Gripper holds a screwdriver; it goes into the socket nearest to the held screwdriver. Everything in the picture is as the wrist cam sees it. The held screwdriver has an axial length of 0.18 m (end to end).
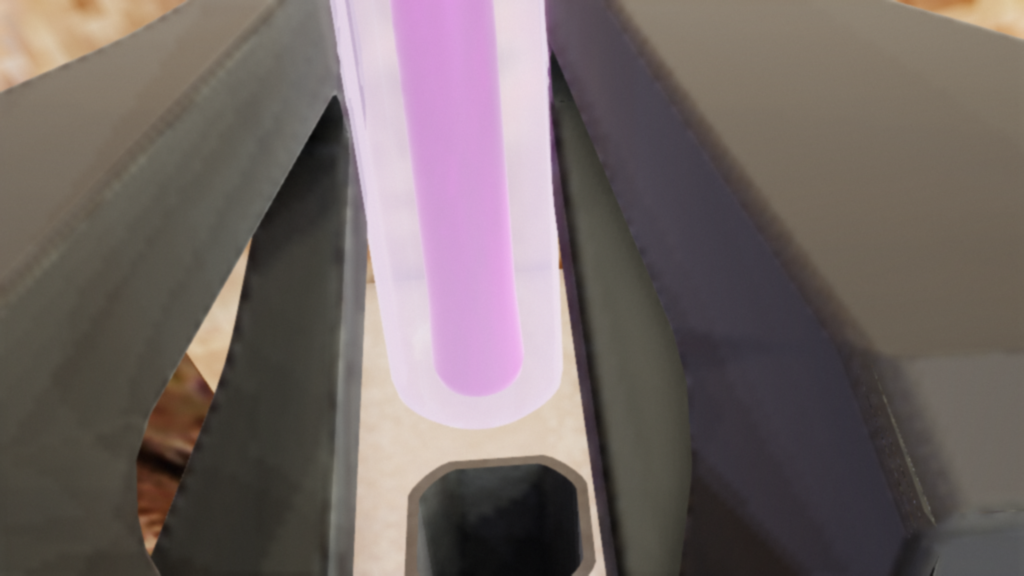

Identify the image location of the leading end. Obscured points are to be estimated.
(481, 384)
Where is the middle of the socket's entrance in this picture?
(498, 527)
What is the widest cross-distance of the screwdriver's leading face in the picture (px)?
149
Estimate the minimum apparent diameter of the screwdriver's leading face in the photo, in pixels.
102
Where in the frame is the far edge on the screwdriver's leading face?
(475, 335)
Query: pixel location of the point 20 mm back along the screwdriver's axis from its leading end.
(464, 220)
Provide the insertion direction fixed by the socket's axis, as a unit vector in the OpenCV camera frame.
[0.07, 0.77, 0.63]
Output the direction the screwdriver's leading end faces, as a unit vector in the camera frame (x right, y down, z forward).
[0.06, 0.78, 0.63]
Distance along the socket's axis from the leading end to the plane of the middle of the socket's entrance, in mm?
16.3 mm
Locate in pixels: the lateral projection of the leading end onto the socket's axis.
(486, 419)
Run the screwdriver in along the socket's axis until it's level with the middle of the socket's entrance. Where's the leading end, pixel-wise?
(493, 492)
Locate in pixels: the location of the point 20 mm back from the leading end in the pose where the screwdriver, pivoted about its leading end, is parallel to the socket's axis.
(462, 222)
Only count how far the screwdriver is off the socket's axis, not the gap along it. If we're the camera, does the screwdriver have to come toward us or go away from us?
toward us
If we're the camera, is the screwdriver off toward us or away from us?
away from us
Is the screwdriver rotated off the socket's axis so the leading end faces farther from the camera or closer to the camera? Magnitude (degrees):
1 deg closer
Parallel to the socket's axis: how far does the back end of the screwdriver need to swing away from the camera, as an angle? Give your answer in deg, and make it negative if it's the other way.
-1
